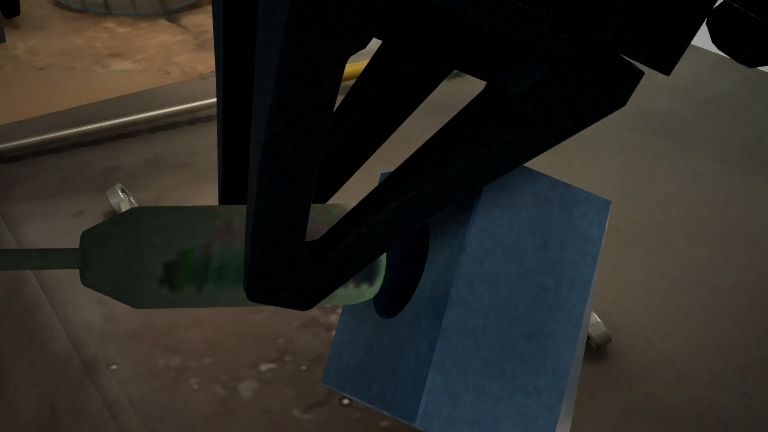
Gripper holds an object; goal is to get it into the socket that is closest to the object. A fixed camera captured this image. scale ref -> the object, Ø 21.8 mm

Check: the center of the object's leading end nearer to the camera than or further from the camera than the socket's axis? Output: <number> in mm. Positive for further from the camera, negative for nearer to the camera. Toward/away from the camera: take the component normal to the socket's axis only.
+0.1
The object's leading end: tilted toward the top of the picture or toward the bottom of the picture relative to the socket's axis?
Up
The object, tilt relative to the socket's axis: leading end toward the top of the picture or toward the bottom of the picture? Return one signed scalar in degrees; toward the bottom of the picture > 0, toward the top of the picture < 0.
-17.6
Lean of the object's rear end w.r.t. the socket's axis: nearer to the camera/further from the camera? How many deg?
Nearer, 3.3°
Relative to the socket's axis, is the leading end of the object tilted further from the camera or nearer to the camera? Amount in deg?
Further, 3.3°
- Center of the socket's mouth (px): [399, 264]
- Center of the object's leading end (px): [367, 253]
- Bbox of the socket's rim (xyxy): [372, 210, 429, 319]
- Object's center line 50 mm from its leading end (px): [132, 257]
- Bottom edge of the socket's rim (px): [381, 318]
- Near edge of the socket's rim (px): [423, 272]
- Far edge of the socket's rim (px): [378, 257]
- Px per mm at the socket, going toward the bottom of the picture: 4.5
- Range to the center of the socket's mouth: 19.0 cm
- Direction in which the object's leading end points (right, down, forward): [0.90, 0.00, 0.43]
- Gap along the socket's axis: 8.0 mm
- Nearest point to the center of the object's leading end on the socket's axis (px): [368, 253]
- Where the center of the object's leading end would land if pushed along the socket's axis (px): [399, 263]
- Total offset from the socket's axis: 0.2 mm
